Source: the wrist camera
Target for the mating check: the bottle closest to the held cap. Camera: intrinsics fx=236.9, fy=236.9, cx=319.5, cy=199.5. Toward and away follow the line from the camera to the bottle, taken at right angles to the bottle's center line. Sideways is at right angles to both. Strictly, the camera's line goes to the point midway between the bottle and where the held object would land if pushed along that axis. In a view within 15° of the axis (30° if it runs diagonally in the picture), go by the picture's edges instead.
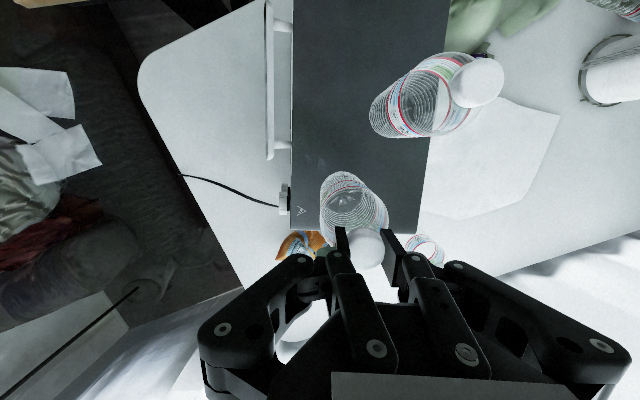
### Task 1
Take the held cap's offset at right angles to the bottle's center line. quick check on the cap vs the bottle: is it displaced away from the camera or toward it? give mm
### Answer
toward the camera, 4 mm

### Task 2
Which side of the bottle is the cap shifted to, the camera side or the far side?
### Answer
The camera side, 4 mm.

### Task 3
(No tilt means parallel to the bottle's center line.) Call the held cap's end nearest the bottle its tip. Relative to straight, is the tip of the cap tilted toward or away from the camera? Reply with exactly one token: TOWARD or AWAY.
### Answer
TOWARD

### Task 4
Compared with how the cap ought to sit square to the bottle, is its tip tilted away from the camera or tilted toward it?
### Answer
Toward it
